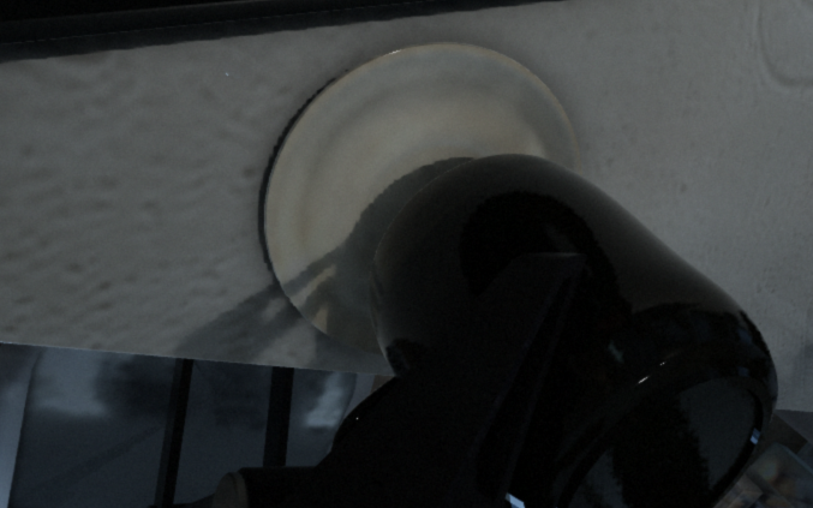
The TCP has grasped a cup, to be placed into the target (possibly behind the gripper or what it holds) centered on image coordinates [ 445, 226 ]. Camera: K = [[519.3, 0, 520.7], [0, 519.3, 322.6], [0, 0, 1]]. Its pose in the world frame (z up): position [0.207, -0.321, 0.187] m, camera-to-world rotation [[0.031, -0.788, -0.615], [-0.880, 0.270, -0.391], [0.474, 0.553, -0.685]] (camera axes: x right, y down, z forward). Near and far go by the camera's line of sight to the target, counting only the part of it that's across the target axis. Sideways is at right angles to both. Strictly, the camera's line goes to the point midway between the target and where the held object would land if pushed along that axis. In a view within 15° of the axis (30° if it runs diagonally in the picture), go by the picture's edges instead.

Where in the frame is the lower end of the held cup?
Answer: (496, 281)
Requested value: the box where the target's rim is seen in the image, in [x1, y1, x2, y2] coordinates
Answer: [280, 57, 574, 350]
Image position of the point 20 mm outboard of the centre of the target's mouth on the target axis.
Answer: (468, 252)
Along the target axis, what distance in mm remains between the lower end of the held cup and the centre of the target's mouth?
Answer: 22.2 mm
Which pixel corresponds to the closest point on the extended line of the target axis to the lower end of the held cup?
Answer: (471, 255)
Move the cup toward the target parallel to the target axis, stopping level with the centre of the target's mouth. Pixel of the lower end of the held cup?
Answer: (470, 251)
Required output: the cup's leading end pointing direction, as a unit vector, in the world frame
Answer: [-0.05, -0.03, -1.00]
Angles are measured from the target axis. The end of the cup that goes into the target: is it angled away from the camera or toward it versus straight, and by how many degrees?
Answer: Away from the camera, 3°
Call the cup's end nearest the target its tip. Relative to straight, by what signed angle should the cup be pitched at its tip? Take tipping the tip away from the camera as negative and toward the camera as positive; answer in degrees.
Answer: +3°
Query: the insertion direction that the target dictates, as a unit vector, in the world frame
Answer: [0.00, 0.00, -1.00]
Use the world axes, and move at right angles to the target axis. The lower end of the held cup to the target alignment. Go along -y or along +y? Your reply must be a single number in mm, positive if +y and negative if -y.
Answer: 9.1
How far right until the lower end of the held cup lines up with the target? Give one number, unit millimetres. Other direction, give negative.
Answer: -0.5
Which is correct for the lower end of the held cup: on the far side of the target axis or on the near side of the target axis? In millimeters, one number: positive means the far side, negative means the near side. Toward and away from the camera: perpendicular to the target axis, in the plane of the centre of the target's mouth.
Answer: 15.6
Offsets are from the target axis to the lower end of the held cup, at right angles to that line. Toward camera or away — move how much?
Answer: 15.6 mm toward the camera.
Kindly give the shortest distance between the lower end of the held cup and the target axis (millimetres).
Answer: 15.6 mm
